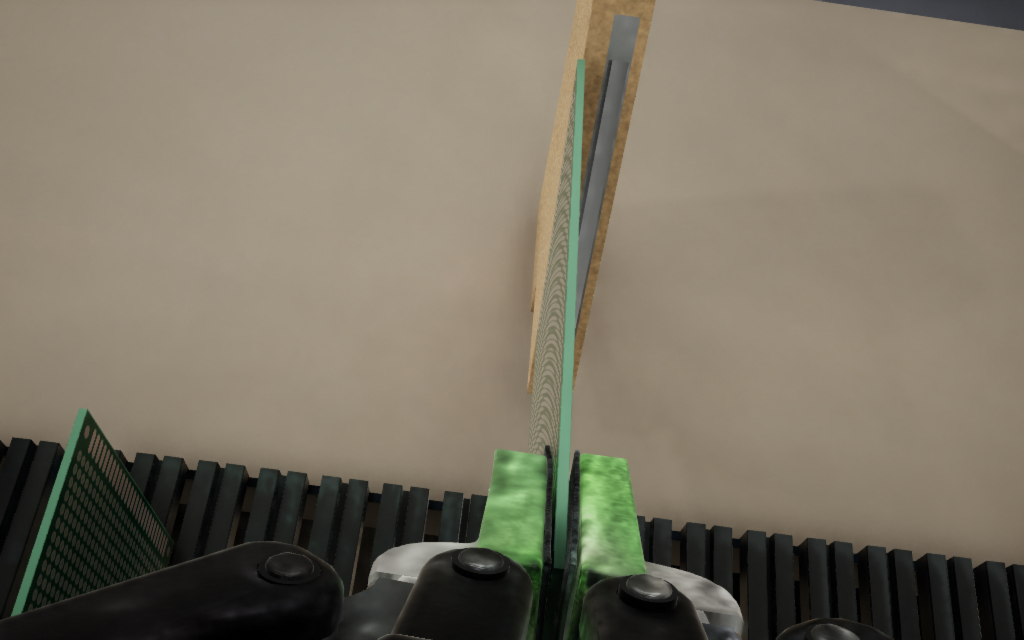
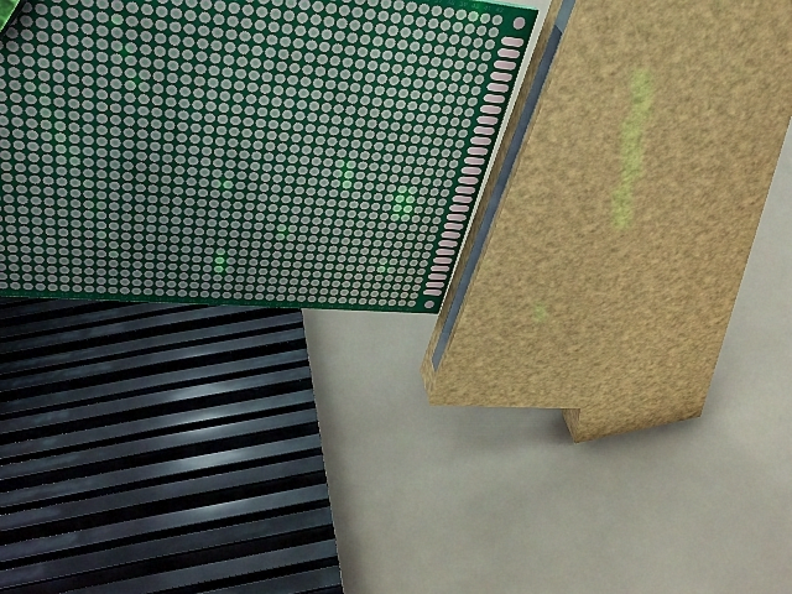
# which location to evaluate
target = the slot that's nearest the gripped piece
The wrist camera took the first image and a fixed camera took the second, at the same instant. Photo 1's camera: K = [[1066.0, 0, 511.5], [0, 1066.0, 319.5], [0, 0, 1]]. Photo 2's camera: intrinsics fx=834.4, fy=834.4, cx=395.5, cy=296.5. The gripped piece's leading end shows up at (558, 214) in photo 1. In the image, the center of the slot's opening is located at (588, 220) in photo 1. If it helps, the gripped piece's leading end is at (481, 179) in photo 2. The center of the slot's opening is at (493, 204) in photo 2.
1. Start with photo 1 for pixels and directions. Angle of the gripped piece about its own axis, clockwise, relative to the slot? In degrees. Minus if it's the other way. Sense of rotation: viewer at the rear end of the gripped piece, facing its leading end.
-1
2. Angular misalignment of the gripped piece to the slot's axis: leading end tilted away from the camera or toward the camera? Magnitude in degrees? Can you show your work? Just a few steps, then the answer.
If it were straight, the gripped piece would be seen about 37° from end-on
It's seen about 38° from end-on
Its rear end leans 38 - 37 = 1° away from the camera, so its leading end points toward the camera
Answer: Toward, 1 deg
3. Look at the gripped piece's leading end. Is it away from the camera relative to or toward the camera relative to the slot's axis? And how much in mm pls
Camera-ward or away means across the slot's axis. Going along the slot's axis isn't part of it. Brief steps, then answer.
Photo 1: leading end at (558, 214), slot at (588, 220)
Photo 2: leading end at (481, 179), slot at (493, 204)
Let g be the gap along the axis, d the offset away from photo 1's camera, and s the offset to the right in photo 1
s ≈ -6.9 mm
In photo 1 it looks -1.3 mm out along the axis: 0.61 g + 0.79 d + 0.02 s = -1.3
In photo 2 it looks 3.2 mm out along the axis: 0.92 g + 0.18 d - 0.35 s = 3.2
Solving: g = 1.3 mm, d = -2.5 mm
Answer: Toward, 2.5 mm
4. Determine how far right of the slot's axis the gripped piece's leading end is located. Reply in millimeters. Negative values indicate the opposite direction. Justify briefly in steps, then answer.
Leading end at (558, 214), slot at (588, 220)
Gap along the axis ≈ 1.4 mm
Pushed straight in, it lands at (558, 210)
Its miss has a component of 30.1 px left
Scale that way ≈ 4.36 px/mm
Offset = 30.1 / 4.36 = 6.9 mm
Answer: -6.9
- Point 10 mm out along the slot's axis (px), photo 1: (587, 247)
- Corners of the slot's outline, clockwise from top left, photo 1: (608, 59), (629, 62), (571, 348), (555, 346)
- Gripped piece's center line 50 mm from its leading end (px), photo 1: (548, 372)
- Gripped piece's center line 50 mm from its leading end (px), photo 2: (261, 159)
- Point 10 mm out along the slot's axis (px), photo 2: (451, 200)
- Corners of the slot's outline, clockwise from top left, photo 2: (555, 24), (562, 33), (445, 344), (441, 333)
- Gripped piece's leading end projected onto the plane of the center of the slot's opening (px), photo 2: (487, 180)
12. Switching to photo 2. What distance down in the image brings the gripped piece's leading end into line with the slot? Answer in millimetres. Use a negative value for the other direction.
5.3
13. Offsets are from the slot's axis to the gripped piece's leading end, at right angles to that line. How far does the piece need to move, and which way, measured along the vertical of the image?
5.3 mm toward the bottom
